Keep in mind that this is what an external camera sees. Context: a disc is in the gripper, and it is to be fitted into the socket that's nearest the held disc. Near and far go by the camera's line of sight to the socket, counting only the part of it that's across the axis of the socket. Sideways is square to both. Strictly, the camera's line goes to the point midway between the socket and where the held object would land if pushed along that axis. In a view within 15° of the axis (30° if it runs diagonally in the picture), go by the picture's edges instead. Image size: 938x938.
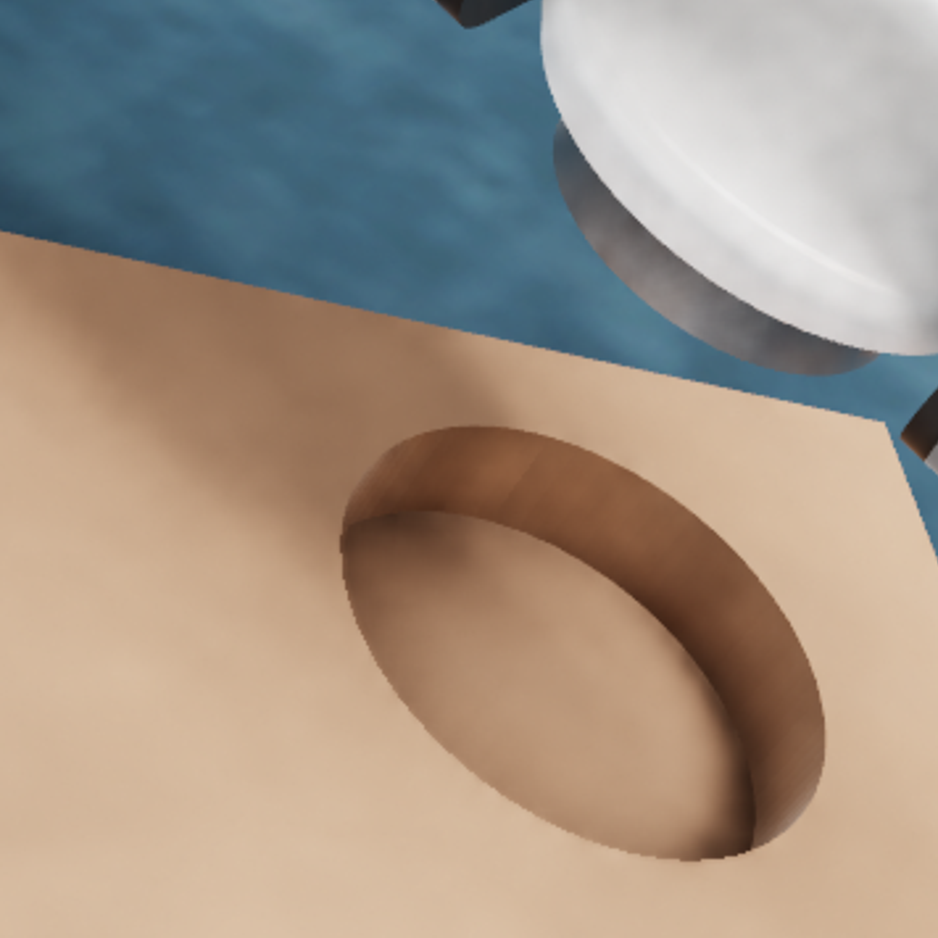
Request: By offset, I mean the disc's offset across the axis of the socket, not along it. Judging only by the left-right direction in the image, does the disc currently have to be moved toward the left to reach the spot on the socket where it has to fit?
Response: No
